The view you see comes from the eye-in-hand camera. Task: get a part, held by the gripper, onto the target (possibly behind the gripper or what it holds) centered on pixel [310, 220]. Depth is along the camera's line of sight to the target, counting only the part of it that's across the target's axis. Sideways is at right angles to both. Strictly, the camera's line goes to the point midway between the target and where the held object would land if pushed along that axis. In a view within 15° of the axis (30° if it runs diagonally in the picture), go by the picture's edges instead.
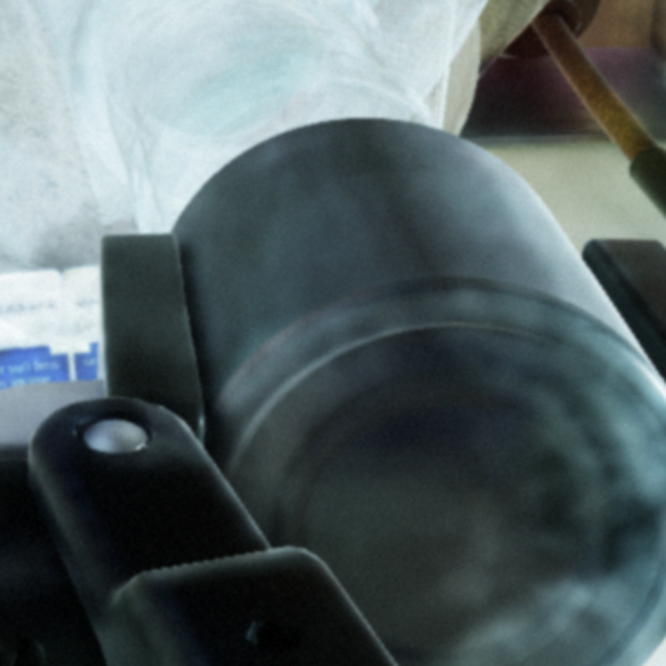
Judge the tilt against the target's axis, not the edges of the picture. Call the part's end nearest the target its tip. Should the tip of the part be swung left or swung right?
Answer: It should be swung left.
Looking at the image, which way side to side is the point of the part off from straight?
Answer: Right
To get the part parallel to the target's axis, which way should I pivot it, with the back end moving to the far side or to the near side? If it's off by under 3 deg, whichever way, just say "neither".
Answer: Far side
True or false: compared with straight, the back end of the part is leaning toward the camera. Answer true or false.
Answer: true
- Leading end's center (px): (362, 312)
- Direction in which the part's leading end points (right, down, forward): [0.00, -0.21, 0.98]
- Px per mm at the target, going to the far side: 7.7
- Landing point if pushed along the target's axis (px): (310, 218)
